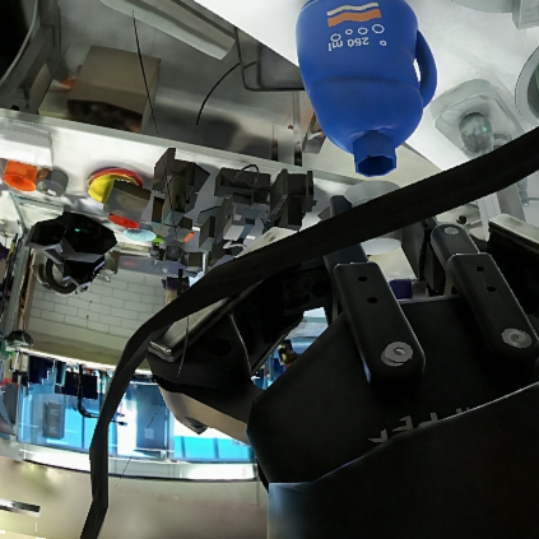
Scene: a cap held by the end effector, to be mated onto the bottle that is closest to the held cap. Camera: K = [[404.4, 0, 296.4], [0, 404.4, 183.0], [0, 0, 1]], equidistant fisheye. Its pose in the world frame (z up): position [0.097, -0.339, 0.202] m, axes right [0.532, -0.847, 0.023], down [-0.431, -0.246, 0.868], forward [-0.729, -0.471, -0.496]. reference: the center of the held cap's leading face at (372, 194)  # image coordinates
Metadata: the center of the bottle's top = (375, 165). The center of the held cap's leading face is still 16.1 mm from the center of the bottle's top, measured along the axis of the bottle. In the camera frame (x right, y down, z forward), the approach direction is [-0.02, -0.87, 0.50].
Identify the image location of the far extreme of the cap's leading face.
(374, 207)
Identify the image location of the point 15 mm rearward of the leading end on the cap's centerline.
(376, 227)
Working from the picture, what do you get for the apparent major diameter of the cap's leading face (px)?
59
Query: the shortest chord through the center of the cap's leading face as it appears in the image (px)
28
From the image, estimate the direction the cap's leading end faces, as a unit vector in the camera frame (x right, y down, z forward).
[-0.02, -0.87, 0.49]
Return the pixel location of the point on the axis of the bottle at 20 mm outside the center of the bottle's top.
(381, 206)
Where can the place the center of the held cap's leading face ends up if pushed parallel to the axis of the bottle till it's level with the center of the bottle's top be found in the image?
(368, 161)
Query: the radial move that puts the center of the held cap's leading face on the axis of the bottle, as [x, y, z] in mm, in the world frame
[-0.9, -5.2, 0.0]
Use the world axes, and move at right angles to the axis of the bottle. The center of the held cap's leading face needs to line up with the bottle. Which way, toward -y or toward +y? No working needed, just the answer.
-y
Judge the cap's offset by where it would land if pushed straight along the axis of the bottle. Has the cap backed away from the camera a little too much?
No
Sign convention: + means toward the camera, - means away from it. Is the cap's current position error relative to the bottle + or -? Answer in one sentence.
The error is +.
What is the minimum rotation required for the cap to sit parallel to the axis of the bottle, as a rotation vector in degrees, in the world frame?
[0, 0, 0]
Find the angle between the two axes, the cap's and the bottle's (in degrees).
0
